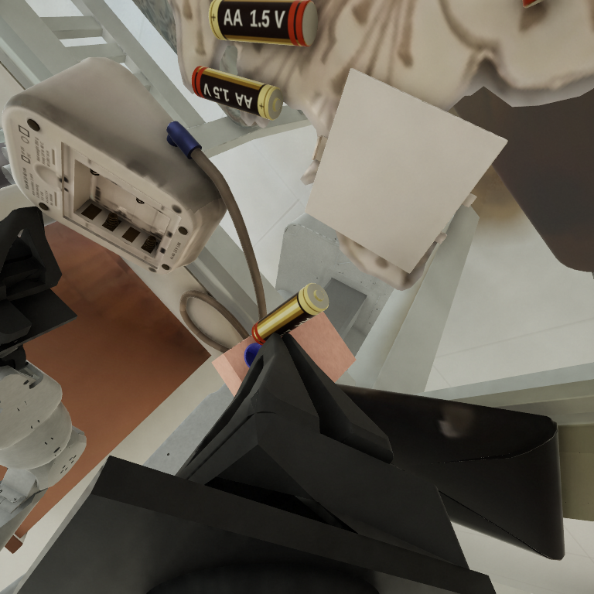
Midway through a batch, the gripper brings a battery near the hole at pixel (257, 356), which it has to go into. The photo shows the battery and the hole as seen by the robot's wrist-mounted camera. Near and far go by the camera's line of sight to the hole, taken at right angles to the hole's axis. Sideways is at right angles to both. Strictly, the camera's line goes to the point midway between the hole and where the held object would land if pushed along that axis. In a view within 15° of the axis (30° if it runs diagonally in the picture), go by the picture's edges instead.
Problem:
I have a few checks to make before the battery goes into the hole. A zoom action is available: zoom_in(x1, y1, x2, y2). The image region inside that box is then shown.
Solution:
zoom_in(200, 280, 330, 410)
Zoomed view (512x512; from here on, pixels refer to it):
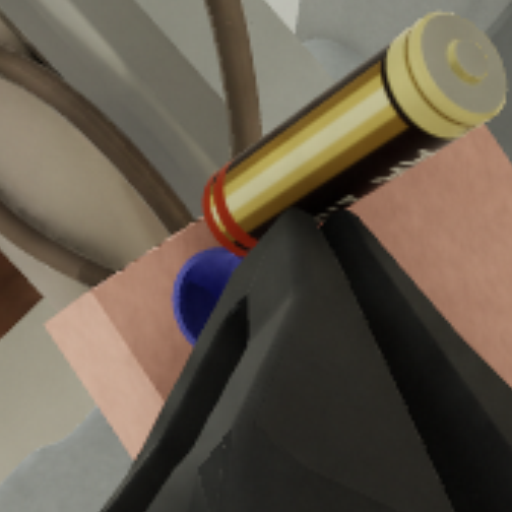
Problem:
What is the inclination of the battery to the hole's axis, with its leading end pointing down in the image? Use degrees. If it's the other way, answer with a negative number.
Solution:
0
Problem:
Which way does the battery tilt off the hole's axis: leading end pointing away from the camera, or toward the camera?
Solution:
Toward
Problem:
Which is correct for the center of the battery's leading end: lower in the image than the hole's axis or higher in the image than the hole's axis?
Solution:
Higher
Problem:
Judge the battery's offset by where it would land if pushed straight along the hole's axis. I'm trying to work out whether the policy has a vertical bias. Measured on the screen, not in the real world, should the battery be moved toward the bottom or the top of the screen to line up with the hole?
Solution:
Bottom
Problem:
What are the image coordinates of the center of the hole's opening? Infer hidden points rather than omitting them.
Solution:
(225, 303)
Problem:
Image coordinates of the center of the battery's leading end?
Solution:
(242, 214)
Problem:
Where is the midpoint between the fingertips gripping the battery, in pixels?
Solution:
(296, 242)
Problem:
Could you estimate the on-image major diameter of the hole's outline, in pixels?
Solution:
103
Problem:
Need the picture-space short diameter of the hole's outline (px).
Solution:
90
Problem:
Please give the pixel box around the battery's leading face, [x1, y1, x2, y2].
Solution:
[198, 168, 284, 261]
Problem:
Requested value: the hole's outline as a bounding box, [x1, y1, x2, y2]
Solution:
[178, 254, 271, 354]
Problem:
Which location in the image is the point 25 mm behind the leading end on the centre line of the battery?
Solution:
(344, 144)
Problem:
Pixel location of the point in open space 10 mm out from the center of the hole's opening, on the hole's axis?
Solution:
(256, 285)
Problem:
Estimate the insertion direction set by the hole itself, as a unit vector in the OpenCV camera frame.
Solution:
[-0.54, 0.40, 0.74]
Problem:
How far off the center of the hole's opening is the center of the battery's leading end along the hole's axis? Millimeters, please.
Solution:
13 mm
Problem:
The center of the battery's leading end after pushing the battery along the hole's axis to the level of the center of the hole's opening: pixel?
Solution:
(203, 241)
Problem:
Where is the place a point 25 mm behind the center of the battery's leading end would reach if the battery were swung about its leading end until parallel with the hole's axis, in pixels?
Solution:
(331, 152)
